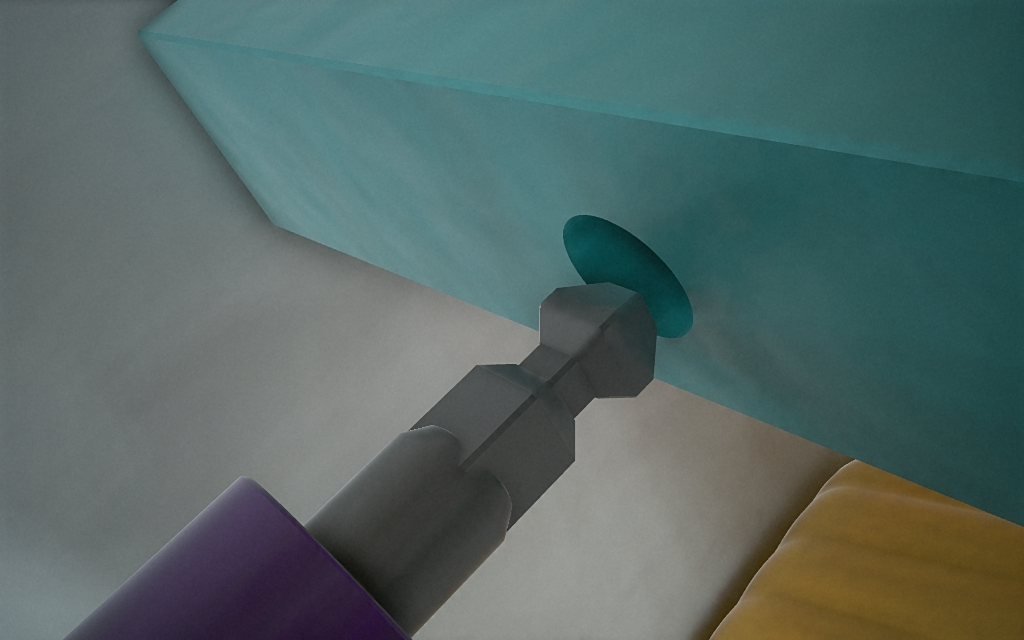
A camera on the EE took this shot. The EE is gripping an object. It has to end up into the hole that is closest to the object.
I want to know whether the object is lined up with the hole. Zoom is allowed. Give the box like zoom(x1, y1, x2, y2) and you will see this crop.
zoom(310, 40, 910, 640)
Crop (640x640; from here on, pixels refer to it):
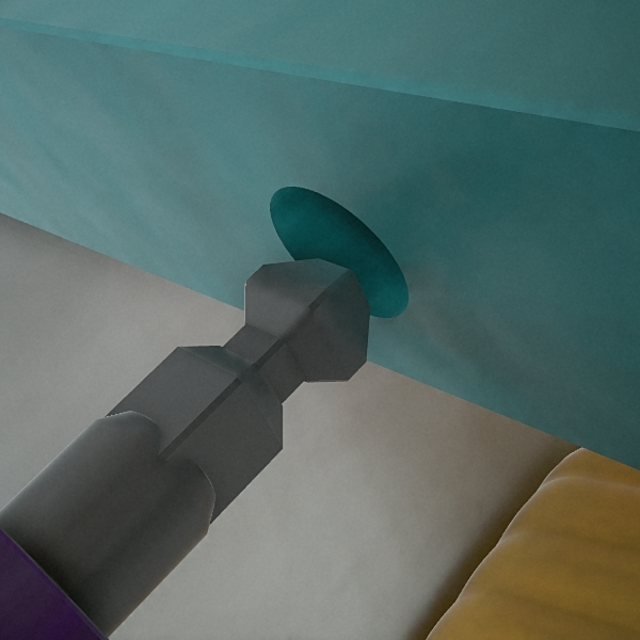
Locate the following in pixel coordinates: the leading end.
[346, 280]
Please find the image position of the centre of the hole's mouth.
[337, 254]
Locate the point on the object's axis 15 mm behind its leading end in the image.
[174, 453]
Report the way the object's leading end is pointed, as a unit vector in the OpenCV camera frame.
[0.69, -0.66, 0.31]
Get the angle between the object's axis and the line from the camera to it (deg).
67
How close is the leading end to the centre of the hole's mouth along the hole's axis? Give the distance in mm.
0.8 mm
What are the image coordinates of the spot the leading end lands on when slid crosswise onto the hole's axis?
[329, 262]
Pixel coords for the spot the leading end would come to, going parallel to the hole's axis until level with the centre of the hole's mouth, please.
[354, 272]
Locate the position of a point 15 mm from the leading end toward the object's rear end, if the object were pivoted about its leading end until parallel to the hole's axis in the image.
[182, 459]
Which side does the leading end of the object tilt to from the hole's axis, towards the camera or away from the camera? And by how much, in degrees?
1° towards
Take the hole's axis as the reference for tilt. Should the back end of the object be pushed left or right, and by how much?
Right, 2°
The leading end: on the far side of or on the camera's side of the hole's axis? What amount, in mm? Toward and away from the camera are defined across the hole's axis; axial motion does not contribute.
0.3 mm to the far side
